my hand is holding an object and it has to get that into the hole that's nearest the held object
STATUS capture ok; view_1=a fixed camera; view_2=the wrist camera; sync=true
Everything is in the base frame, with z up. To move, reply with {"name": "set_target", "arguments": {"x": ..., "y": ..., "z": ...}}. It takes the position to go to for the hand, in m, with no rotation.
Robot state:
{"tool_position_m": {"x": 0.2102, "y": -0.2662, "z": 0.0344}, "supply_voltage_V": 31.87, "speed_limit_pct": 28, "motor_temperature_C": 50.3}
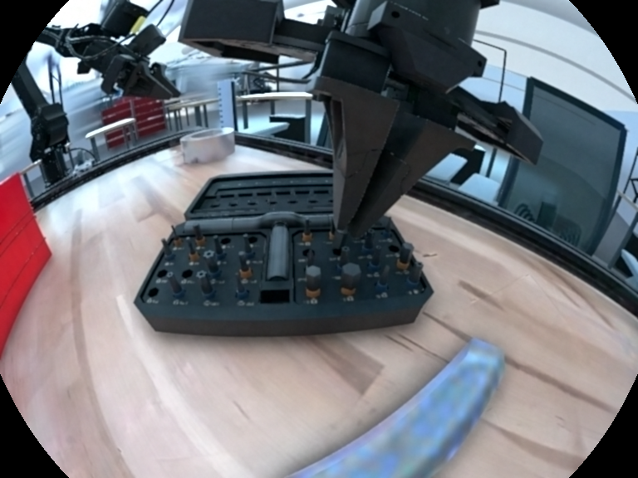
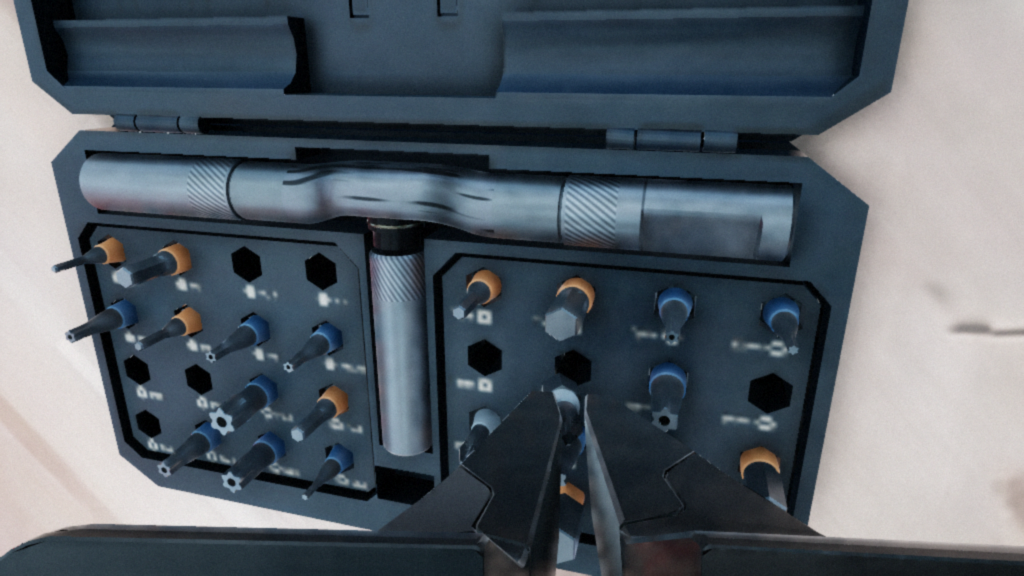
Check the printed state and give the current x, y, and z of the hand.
{"x": 0.2102, "y": -0.2662, "z": 0.0344}
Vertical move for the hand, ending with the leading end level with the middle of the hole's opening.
{"name": "set_target", "arguments": {"x": 0.2102, "y": -0.2662, "z": 0.0290}}
